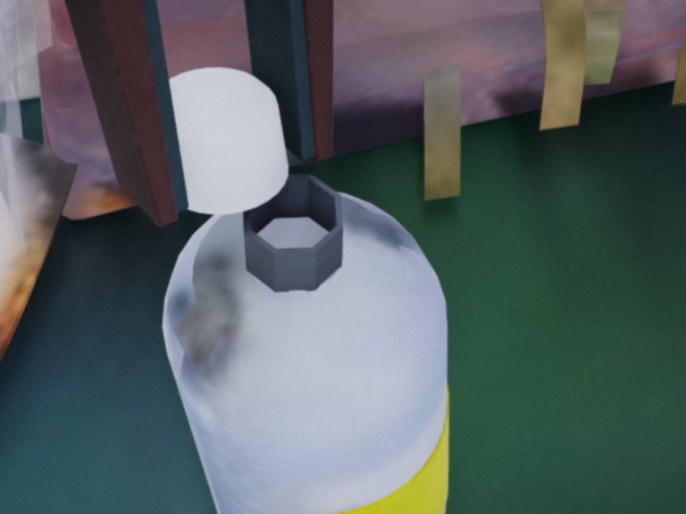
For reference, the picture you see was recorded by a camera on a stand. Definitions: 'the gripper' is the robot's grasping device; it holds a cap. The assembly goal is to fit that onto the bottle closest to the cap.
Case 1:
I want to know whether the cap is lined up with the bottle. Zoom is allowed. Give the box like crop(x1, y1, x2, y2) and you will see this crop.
crop(40, 0, 420, 380)
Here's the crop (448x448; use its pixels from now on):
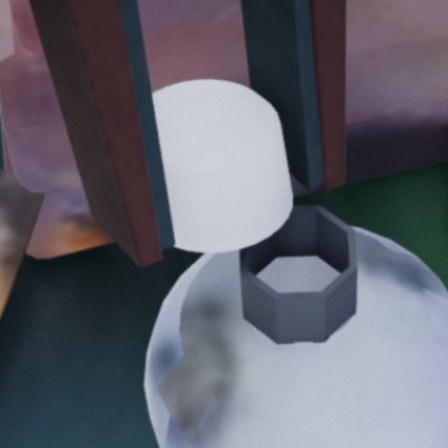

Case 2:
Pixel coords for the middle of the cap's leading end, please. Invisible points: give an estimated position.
(217, 203)

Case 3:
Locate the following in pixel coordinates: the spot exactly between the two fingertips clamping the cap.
(217, 188)

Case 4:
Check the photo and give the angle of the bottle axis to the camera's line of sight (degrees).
37

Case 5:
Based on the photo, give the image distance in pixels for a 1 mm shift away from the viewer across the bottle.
4.2

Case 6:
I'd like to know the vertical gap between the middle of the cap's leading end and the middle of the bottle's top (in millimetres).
8.3

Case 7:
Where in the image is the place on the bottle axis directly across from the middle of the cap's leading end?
(297, 223)

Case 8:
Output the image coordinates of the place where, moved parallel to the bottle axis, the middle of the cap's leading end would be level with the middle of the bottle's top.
(219, 230)

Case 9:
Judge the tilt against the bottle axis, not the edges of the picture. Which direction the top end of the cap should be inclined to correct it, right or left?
It should be inclined to the right.

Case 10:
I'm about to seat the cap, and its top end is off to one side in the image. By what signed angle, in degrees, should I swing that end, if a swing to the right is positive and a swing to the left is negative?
2°

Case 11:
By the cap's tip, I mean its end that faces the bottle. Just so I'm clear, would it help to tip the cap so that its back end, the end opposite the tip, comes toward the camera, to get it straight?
Yes

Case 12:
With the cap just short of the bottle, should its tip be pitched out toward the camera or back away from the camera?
Back away from the camera

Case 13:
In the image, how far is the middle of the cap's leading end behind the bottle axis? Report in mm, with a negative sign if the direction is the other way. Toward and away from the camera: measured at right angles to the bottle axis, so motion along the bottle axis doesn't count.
5.6

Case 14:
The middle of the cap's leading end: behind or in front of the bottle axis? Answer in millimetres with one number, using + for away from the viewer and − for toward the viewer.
5.6
